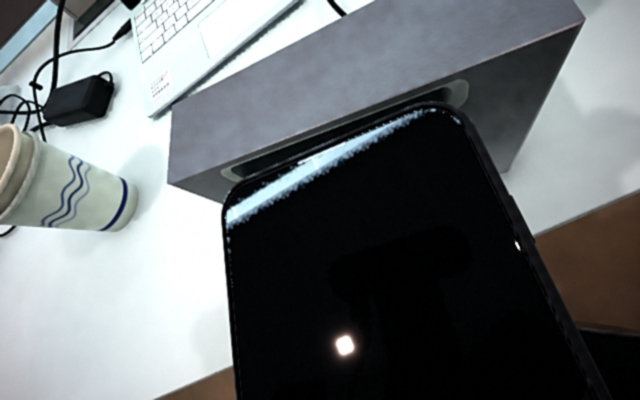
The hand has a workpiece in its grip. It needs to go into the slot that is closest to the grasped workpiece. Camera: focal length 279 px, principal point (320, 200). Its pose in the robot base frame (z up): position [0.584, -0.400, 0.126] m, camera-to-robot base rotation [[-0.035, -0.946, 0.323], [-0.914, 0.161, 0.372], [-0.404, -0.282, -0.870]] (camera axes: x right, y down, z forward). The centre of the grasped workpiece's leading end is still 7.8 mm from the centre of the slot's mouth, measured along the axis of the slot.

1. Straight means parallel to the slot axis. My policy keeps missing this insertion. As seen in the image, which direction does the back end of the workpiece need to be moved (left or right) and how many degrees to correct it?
Left, 4 degrees
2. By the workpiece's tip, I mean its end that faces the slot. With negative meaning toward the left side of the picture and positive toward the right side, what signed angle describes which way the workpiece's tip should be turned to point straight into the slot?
+4°
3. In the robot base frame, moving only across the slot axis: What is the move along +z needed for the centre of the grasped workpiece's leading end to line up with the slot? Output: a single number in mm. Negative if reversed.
-9.0
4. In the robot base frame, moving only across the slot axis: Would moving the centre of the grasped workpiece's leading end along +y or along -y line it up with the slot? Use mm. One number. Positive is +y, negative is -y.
0.3
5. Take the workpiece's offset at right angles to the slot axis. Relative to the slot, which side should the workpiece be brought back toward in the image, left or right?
Right
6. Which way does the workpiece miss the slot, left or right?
left
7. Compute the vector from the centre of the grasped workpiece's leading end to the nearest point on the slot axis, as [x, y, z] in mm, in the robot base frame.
[0.0, 0.3, -9.0]
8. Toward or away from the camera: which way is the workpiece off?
Toward the camera
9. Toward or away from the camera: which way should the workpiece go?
Away from the camera
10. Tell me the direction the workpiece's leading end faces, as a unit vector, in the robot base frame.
[0.98, 0.18, 0.02]
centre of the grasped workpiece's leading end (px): (323, 149)
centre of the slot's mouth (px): (329, 141)
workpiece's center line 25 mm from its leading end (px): (342, 222)
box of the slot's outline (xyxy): [233, 87, 452, 179]
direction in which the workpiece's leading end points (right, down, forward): [-0.21, -0.91, 0.37]
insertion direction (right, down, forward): [-0.13, -0.92, 0.36]
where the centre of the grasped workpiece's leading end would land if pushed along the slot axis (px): (320, 128)
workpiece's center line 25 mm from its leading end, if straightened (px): (336, 223)
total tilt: 4°
